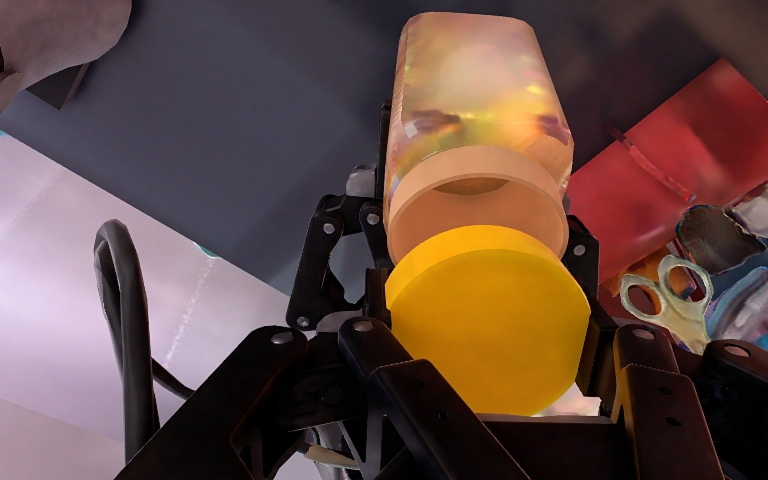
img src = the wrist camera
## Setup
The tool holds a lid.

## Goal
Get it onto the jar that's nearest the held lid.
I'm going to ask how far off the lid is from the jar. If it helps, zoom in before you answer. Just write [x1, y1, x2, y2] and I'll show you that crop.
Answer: [240, 60, 640, 460]
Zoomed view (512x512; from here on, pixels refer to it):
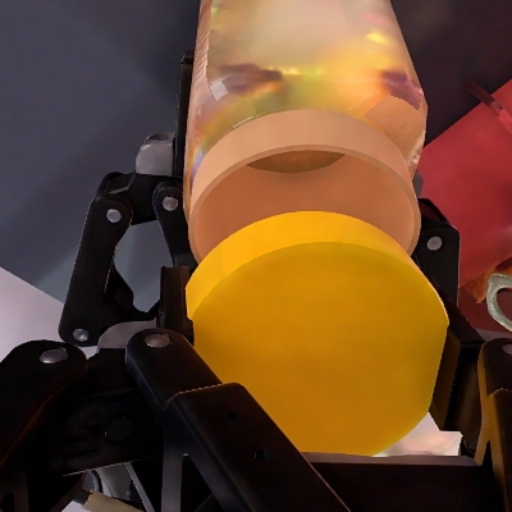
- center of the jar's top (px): (302,236)
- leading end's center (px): (301,327)
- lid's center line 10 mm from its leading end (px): (309,351)
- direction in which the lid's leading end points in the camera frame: [-0.01, -0.39, 0.92]
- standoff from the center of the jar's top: 15 mm
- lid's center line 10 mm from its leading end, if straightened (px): (304,363)
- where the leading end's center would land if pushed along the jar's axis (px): (298,279)
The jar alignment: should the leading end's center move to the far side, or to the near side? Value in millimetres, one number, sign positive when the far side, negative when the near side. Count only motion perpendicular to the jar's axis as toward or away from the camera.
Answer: -15
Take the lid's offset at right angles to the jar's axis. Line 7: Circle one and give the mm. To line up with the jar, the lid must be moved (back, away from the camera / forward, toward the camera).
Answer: Forward, toward the camera, 15 mm
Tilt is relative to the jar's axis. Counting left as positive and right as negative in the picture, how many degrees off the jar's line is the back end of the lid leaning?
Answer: -8.0°
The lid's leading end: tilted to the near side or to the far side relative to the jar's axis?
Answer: far side
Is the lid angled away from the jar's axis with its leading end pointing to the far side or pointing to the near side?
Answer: far side
